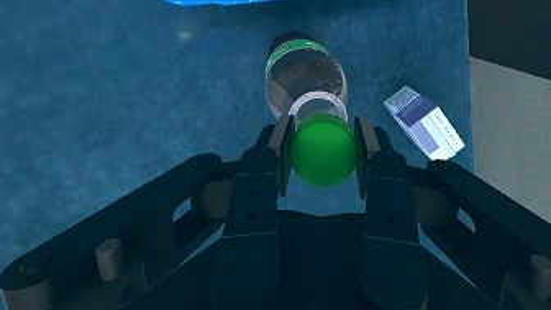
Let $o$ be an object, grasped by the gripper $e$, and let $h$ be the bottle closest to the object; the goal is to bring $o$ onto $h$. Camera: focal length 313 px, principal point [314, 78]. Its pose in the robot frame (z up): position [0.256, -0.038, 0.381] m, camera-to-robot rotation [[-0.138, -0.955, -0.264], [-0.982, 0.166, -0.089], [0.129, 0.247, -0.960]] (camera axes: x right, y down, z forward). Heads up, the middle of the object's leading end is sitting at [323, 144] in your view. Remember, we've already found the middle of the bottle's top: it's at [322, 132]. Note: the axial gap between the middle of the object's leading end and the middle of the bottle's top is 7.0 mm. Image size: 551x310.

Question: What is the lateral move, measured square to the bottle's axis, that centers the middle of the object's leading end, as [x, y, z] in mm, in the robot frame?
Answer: [2.9, -0.7, 0.0]
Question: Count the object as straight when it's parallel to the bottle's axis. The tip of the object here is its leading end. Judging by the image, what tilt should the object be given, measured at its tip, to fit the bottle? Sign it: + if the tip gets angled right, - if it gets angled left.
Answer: -5.7°
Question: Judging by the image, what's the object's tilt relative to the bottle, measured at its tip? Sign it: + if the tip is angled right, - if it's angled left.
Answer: 5.7°
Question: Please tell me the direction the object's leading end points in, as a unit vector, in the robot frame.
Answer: [-0.21, -0.14, -0.97]
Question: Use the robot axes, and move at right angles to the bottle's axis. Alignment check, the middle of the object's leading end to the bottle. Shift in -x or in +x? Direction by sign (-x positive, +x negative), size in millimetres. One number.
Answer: -2.9
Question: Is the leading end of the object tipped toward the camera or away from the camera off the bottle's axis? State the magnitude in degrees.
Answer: Away, 13.6 degrees
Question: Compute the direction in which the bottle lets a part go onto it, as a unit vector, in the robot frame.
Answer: [0.00, 0.00, -1.00]
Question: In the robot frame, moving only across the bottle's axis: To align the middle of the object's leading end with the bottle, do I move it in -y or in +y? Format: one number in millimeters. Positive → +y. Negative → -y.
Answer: -0.7
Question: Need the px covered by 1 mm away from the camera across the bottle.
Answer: 1.8
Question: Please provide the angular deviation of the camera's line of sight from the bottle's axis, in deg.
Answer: 25.7 degrees
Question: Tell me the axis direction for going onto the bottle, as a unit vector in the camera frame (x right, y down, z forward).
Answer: [-0.13, -0.25, 0.96]
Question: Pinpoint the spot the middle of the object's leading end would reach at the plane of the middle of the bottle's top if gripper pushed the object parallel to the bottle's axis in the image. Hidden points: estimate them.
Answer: [321, 138]
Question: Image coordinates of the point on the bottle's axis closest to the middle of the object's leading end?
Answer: [324, 138]
